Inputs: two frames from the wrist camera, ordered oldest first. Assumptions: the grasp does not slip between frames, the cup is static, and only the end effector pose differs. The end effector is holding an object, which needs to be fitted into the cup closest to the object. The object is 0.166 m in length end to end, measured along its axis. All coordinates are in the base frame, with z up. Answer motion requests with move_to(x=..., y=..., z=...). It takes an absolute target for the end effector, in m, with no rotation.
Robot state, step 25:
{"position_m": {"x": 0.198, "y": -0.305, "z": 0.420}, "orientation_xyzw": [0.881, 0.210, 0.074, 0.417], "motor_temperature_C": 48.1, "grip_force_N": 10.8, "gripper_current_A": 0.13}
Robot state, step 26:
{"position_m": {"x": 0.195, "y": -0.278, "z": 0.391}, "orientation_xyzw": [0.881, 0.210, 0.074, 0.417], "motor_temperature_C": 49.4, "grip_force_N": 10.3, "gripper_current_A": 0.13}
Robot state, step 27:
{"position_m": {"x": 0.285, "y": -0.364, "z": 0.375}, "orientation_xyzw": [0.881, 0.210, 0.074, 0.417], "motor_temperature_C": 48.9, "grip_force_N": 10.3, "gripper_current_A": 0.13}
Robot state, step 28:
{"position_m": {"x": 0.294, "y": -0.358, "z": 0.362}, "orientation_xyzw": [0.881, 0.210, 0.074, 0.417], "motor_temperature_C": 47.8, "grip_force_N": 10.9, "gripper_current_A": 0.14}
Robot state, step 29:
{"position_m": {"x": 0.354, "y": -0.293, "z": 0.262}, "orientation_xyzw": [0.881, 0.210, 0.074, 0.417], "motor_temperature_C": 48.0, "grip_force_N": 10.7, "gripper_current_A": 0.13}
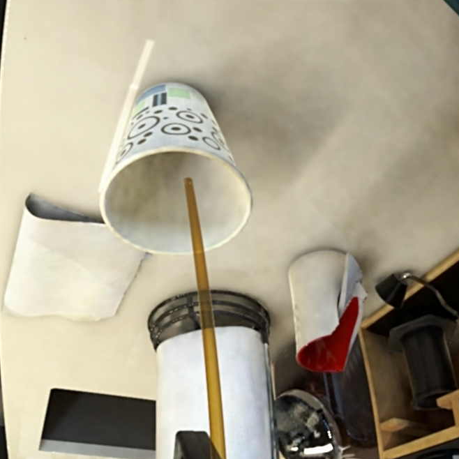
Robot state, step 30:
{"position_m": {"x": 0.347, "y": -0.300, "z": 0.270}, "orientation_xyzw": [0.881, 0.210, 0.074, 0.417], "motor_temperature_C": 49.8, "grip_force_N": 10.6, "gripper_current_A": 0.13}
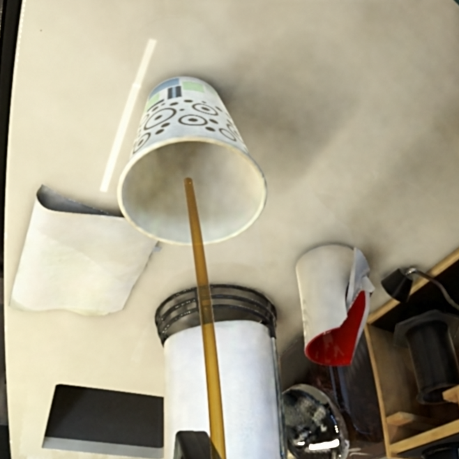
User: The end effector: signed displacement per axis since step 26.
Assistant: {"x": 0.152, "y": -0.022, "z": -0.121}
